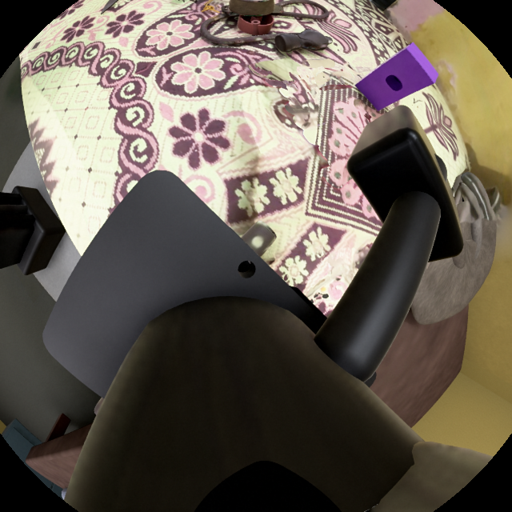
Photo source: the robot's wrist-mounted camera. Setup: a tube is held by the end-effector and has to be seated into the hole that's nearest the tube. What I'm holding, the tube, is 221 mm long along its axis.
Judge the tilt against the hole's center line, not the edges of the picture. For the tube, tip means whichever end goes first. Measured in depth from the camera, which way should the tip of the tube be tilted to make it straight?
Toward the camera
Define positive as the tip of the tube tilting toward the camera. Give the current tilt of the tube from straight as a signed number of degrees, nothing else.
-8
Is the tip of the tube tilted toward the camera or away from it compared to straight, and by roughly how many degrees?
Away from the camera, 8°
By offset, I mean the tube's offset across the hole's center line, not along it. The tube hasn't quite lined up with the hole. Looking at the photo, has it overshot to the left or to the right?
It has overshot to the left.
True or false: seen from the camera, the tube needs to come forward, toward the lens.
True
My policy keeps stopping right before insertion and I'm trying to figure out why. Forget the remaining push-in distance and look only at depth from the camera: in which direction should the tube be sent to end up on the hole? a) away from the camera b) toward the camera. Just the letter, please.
b
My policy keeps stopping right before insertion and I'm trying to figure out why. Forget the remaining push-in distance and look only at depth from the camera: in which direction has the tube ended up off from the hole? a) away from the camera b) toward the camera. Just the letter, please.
a
